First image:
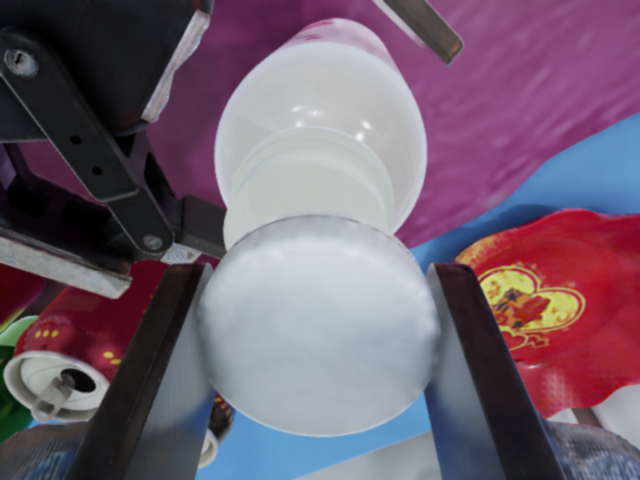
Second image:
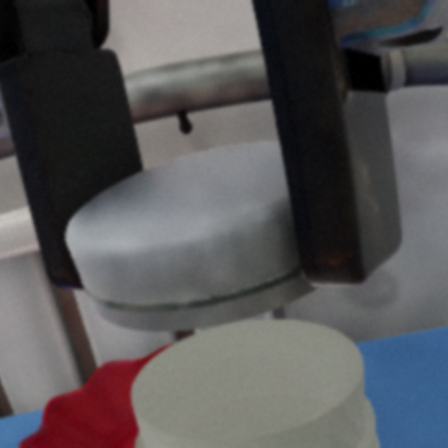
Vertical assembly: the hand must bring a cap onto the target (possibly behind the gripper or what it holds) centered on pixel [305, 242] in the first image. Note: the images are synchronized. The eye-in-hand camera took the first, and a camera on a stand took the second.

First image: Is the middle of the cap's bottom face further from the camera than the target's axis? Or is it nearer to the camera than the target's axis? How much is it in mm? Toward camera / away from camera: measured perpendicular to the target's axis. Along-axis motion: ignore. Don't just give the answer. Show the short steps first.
The first image: leading end at [319, 309], target at [305, 242]
The second image: leading end at [219, 257], target at [245, 369]
Let g be the gap along the axis, d the offset away from the first image's camera, and s the offset to the right in the first image
s ≈ 4.2 mm
In the first image it looks 11.8 mm out along the axis: 0.53 g + 0.84 d - 0.04 s = 11.8
In the second image it looks 16.7 mm out along the axis: 0.88 g + 0.37 d + 0.3 s = 16.7
Solving: g = 15.7 mm, d = 4.3 mm
=> Further, 4.3 mm
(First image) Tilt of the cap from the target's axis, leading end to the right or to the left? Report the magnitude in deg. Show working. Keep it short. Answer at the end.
Leading end at [319, 309]
10 mm back along its center line: [316, 345]
If it were straight, that would be at [316, 351]
The difference has a component of 0.8 px to the left
At about 6.23 px/mm, that's 0.8 / 6.23 = 0.1 mm
Its tail end leans asin(0.1 / 10) = 1° that way, so its leading end points to the right
=> Right, 1 degree
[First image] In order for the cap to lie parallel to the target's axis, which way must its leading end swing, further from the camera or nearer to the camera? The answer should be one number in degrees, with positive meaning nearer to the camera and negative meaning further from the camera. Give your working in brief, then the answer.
If it were straight, the cap would be seen about 42° from end-on
It's seen about 35° from end-on
Its tail end leans 42 - 35 = 7° nearer to the camera, so its leading end points further from the camera
=> 7
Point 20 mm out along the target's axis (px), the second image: [220, 240]
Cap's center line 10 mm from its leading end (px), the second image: [201, 194]
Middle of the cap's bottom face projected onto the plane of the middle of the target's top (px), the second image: [238, 352]
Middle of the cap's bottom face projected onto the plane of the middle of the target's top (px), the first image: [323, 260]
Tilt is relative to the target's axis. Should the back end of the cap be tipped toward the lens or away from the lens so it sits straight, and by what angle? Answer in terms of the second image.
Away from the lens, 6°
